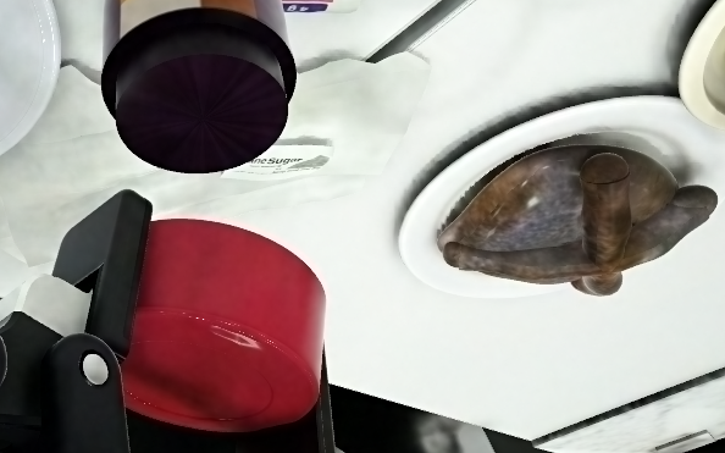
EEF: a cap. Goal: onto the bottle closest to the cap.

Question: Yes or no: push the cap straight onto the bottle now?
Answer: No. Tilt the cap's tail end 14 degrees right and 3 degrees away from the camera, pivoting on its leading end. Move the cap 2 mm right and 9 mm towards the camera. Then push it straight on.
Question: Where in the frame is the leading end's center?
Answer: [209, 290]
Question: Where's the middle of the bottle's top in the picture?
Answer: [202, 119]
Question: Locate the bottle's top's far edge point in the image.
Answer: [207, 173]
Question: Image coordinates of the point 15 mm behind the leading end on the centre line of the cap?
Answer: [195, 355]
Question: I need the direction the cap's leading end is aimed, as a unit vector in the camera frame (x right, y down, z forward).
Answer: [0.17, -0.70, 0.70]
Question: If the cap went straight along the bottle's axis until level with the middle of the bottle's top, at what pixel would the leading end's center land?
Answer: [197, 144]
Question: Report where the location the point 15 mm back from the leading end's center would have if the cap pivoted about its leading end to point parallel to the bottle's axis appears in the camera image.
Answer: [214, 357]
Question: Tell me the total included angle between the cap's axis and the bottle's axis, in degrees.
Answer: 15
